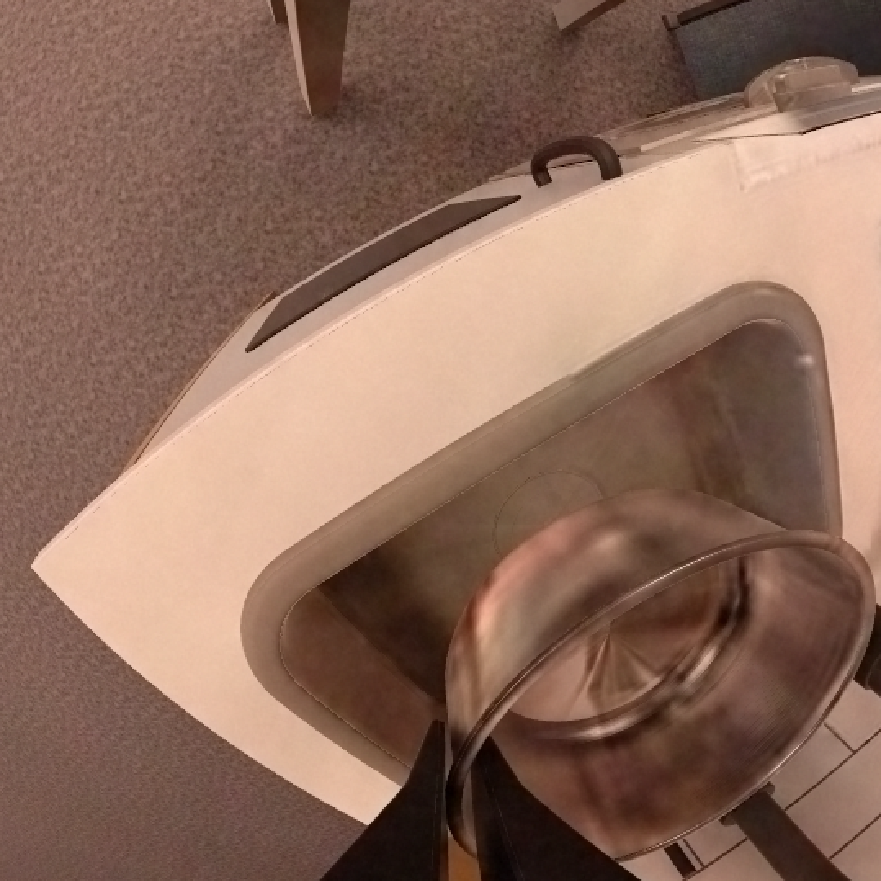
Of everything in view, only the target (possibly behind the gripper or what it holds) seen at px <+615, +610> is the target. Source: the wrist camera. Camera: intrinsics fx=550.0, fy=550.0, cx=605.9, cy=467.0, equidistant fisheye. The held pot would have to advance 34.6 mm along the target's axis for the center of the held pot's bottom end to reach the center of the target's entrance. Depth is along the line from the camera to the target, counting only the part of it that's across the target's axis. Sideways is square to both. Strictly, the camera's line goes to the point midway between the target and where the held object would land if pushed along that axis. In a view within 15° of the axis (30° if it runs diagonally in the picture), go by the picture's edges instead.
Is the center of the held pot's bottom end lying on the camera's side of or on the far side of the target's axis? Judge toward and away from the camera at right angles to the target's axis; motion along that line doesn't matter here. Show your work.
Leading end at x=608, y=629, target at x=615, y=610
Gap along the axis ≈ 34.6 mm
Pushed straight in, it lands at x=562, y=566
Its miss has a component of 66.3 px towards the camera
Scale that way ≈ 1.91 px/mm
Offset = 66.3 / 1.91 = 34.7 mm
Answer: Camera's side
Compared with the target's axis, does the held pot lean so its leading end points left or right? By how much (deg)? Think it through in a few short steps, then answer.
Leading end at x=608, y=629
30 mm back along its center line: x=659, y=699
If it were straight, that would be at x=660, y=699
The difference has a component of 0.9 px left
At about 3.81 px/mm, that's 0.9 / 3.81 = 0.2 mm
Its rear end leans asin(0.2 / 30) = 0° that way
Answer: 0°
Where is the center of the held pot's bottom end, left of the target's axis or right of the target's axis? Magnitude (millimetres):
6.0 mm left
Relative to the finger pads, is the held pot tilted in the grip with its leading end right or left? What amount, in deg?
13° left
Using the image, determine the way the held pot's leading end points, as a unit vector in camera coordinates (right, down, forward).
[-0.44, -0.41, 0.80]
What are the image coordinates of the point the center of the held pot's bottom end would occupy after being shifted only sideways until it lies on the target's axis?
x=662, y=669
